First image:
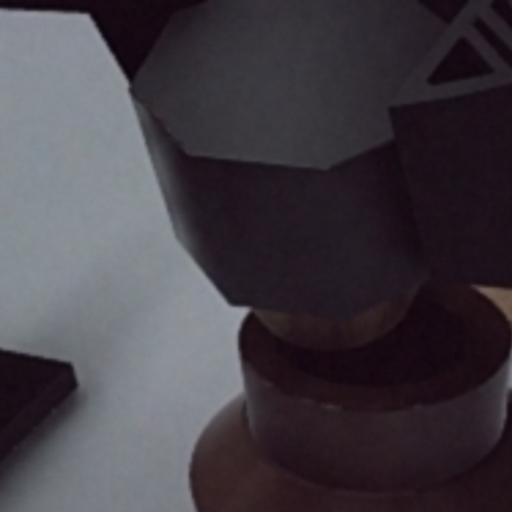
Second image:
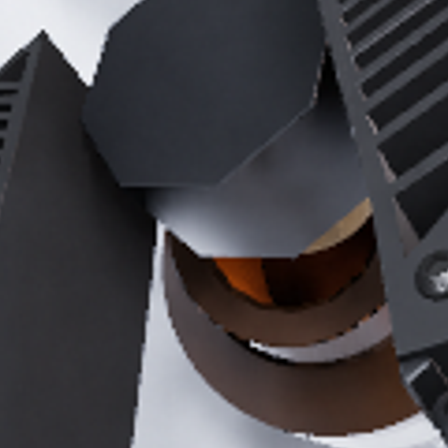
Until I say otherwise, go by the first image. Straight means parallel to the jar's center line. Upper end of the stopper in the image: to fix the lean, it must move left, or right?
right
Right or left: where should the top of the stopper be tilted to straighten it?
right
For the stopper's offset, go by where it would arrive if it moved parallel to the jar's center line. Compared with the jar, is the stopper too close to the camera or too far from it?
Too far
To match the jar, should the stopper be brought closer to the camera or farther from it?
Closer
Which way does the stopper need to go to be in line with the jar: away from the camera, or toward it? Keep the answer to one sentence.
It needs to go toward the camera.
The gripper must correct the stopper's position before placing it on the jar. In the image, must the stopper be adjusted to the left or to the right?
To the right
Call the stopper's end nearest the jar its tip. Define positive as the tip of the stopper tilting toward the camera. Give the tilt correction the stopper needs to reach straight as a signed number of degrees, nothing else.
15
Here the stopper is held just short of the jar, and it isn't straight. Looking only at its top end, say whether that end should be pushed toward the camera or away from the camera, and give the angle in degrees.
Away from the camera, 15°
